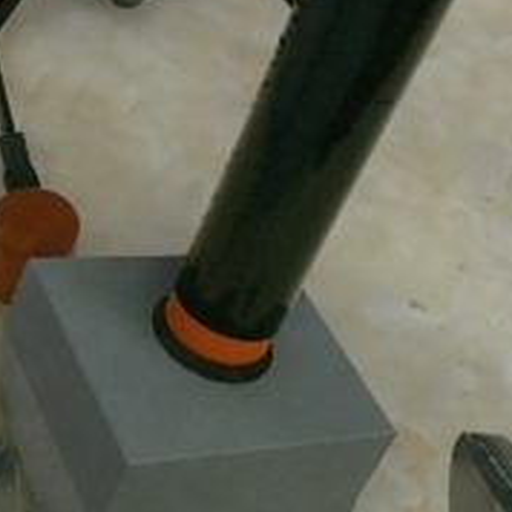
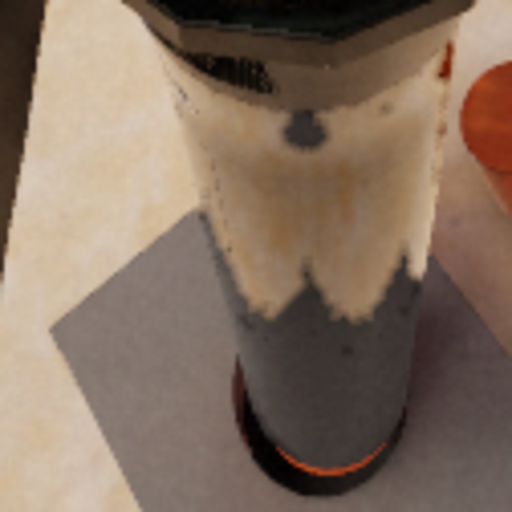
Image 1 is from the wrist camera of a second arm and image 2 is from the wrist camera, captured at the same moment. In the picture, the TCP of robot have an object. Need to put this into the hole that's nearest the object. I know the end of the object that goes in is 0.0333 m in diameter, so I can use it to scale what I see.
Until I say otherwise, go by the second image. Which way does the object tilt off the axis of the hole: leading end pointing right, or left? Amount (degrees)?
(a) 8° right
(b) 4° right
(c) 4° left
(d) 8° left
c
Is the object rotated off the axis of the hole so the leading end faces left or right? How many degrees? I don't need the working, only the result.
left, 4°
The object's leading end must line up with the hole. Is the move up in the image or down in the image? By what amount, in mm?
down, 0.1 mm
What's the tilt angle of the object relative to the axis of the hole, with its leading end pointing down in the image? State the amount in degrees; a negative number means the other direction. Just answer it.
+1
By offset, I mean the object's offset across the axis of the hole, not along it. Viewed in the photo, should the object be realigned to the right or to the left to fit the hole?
Left
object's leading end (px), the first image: [215, 328]
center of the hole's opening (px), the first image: [212, 336]
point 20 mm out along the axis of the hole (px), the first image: [238, 285]
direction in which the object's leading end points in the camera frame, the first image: [-0.36, 0.81, 0.47]
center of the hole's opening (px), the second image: [320, 385]
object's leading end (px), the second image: [328, 382]
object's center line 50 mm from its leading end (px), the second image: [323, 306]
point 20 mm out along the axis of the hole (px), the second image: [311, 358]
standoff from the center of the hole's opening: 1.4 mm
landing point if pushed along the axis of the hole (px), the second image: [328, 384]
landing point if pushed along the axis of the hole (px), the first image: [213, 332]
